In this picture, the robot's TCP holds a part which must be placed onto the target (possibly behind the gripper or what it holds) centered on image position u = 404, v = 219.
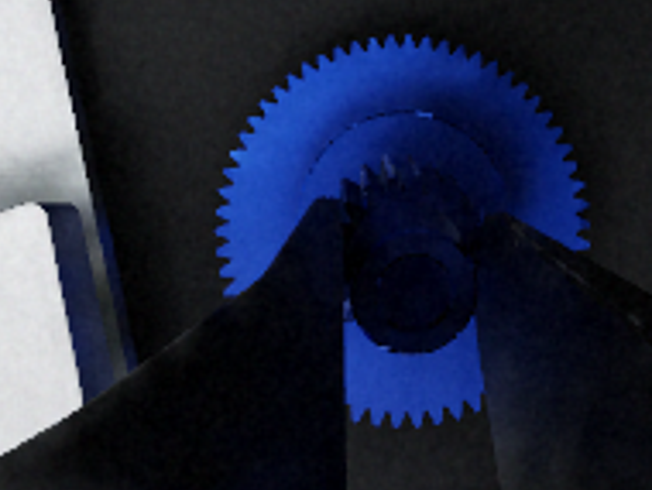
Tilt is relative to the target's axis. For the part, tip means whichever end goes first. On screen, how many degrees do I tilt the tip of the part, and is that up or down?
19°, down
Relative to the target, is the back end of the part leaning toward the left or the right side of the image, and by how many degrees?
Toward the right side, 5 degrees
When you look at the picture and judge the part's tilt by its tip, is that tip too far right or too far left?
The tip is too far left.
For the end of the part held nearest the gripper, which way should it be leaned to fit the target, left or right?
left
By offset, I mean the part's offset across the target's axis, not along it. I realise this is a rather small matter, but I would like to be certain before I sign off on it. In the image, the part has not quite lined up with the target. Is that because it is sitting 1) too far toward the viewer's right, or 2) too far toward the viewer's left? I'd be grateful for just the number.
2
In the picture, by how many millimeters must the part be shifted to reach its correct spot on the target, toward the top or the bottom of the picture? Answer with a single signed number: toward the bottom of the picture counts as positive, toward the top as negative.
-1 mm
